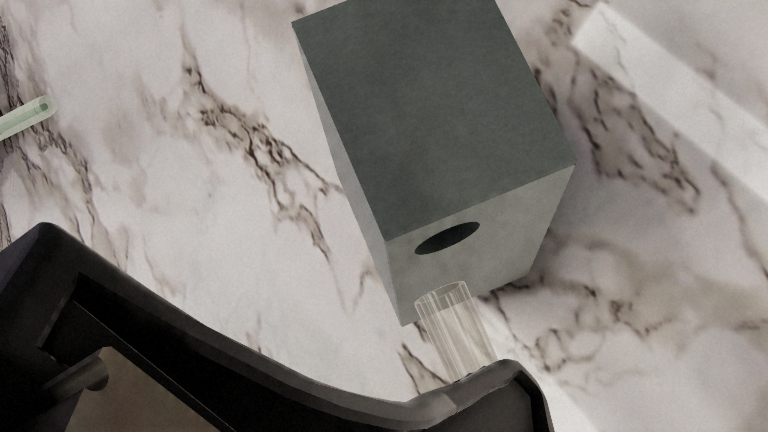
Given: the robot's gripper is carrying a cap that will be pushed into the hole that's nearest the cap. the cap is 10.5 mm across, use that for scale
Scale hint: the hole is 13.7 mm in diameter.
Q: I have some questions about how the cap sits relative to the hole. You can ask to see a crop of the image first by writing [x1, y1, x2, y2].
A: [270, 160, 510, 400]
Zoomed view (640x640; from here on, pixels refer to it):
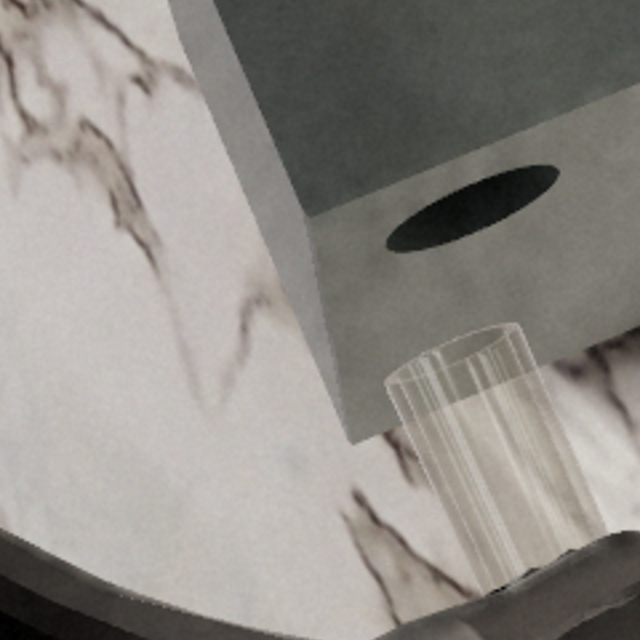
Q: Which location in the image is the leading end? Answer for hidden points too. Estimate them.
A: (451,353)
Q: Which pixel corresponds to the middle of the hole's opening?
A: (472,209)
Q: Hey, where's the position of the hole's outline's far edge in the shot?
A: (480,230)
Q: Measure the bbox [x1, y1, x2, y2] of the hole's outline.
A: [385, 164, 559, 252]
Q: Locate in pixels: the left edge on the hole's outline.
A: (386,247)
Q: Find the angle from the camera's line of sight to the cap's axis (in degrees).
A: 80
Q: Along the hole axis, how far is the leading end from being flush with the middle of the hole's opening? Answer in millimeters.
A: 9 mm
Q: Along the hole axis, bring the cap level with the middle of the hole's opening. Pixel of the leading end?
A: (401,240)
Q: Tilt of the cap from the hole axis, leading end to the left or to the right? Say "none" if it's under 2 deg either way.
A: none
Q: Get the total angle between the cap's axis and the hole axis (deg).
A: 1
